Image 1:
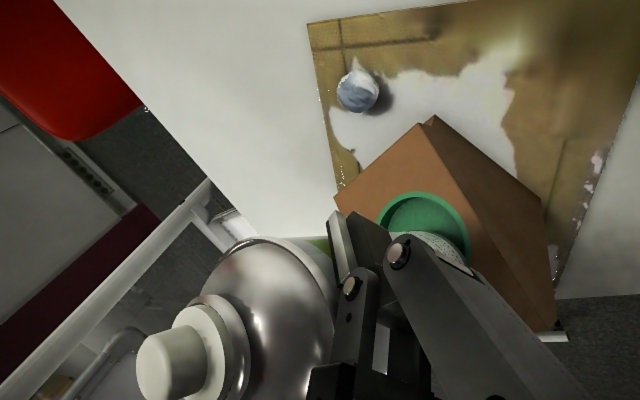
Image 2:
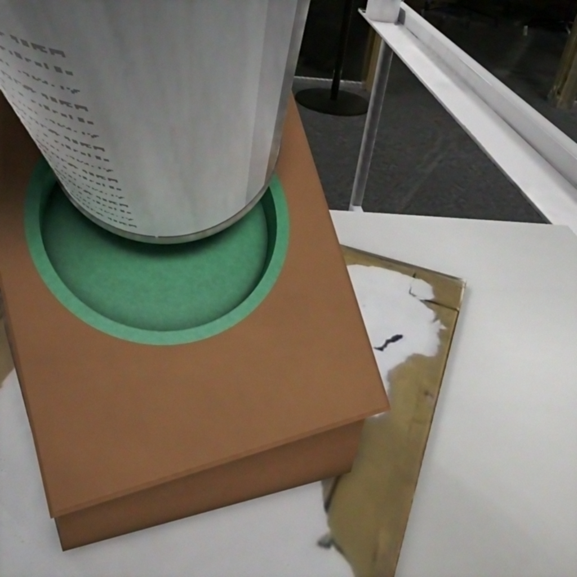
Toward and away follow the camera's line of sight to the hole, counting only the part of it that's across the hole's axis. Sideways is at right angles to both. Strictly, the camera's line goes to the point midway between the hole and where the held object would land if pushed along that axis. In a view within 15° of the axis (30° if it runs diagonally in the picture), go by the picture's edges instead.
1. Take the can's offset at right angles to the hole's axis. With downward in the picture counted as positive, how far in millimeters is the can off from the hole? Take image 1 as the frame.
+22.5 mm
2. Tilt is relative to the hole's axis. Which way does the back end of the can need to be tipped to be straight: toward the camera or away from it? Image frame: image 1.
The back end needs to be tipped away from the camera.
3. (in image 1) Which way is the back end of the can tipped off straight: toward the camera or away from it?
The back end is tipped toward the camera.
